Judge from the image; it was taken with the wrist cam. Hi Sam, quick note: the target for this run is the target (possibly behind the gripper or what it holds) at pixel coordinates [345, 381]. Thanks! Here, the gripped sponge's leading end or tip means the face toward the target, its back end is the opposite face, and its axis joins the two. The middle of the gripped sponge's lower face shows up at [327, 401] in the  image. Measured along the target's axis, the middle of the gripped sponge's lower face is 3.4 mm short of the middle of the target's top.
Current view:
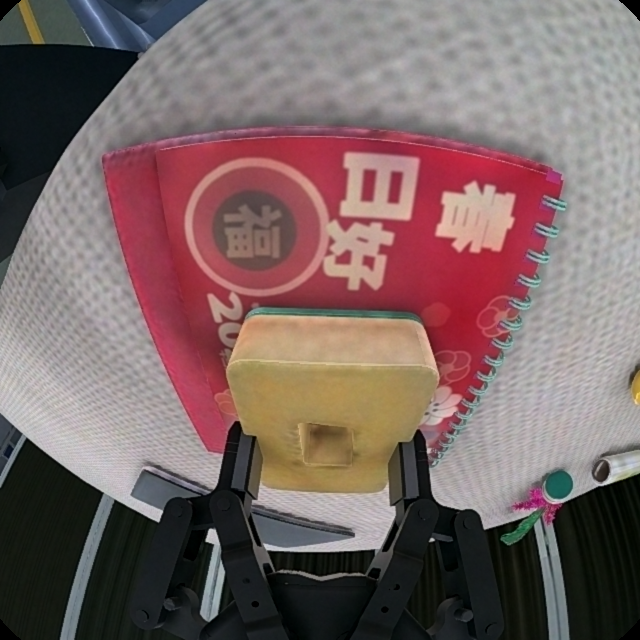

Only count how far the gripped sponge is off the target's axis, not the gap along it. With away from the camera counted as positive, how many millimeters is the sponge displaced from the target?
11 mm

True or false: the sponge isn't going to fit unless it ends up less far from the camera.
True

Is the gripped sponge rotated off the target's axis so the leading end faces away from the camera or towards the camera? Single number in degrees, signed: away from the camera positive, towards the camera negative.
-0.4

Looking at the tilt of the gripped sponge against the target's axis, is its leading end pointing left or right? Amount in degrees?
left, 1.1°

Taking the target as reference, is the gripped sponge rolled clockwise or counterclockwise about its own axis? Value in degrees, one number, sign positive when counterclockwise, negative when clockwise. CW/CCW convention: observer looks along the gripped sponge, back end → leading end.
-0.2

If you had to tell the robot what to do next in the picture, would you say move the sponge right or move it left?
I'd say move it right.

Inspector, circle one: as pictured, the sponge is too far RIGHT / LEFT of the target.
Left
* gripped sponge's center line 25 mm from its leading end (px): [326, 446]
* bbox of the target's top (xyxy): [145, 148, 565, 471]
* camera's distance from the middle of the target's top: 14.2 cm
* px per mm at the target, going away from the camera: 1.4
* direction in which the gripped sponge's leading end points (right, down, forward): [0.04, -0.62, 0.78]
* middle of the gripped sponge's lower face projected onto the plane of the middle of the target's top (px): [328, 395]
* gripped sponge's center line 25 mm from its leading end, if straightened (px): [325, 445]
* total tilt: 1.2°
